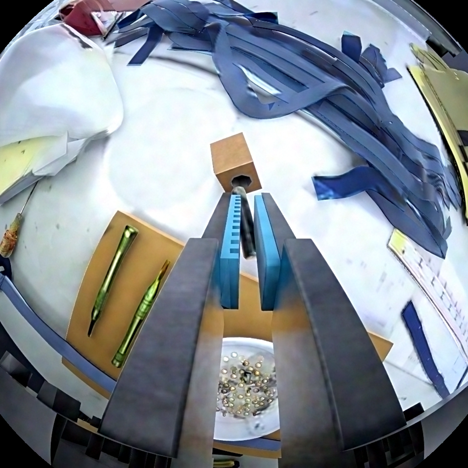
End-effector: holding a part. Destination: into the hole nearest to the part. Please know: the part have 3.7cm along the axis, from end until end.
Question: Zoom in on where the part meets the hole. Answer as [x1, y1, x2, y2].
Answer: [190, 160, 290, 260]
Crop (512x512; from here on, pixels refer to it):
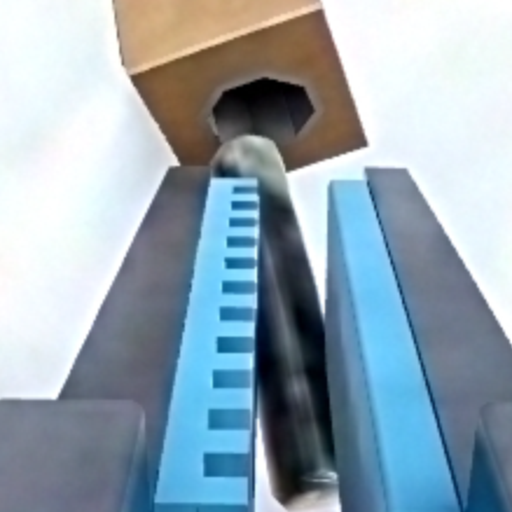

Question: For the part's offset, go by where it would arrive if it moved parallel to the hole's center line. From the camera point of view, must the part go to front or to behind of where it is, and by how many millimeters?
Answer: To front, 1.9 mm

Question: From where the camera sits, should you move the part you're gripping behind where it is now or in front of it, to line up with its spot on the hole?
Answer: In front
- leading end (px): (244, 152)
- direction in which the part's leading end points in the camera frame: [-0.15, -0.87, 0.48]
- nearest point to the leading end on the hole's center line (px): (266, 134)
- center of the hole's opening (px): (261, 114)
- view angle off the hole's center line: 47.5°
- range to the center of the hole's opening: 10.5 cm
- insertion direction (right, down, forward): [-0.17, -0.86, 0.48]

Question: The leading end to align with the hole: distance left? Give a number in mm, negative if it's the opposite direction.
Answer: -2.6
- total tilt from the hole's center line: 1.0°
